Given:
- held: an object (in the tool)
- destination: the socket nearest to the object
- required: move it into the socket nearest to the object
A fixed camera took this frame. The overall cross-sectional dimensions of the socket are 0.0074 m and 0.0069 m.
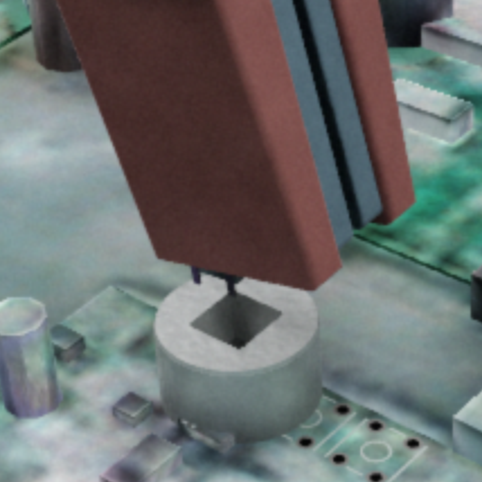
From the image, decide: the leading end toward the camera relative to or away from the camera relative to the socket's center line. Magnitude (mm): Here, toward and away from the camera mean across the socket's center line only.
0.0 mm
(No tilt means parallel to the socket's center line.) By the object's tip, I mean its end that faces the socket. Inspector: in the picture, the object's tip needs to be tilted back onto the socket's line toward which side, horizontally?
Left
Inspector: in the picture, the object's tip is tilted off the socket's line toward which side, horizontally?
Right
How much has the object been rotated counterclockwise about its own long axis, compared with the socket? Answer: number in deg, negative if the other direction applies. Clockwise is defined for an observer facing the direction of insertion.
0.8
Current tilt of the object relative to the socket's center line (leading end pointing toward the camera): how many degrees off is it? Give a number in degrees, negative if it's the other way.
1.7
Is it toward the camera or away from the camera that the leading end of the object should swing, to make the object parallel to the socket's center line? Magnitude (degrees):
1.7° away
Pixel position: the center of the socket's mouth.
[235, 319]
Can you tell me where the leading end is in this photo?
[233, 273]
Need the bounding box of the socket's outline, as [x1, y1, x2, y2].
[187, 289, 284, 349]
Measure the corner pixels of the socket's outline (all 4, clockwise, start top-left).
[187, 325], [232, 289], [284, 312], [239, 349]
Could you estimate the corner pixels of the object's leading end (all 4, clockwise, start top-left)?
[193, 283], [233, 249], [273, 263], [234, 297]
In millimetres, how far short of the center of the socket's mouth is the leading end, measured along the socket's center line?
5.9 mm
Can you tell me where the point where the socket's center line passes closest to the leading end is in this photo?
[232, 273]
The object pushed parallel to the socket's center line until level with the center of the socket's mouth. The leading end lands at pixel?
[237, 319]
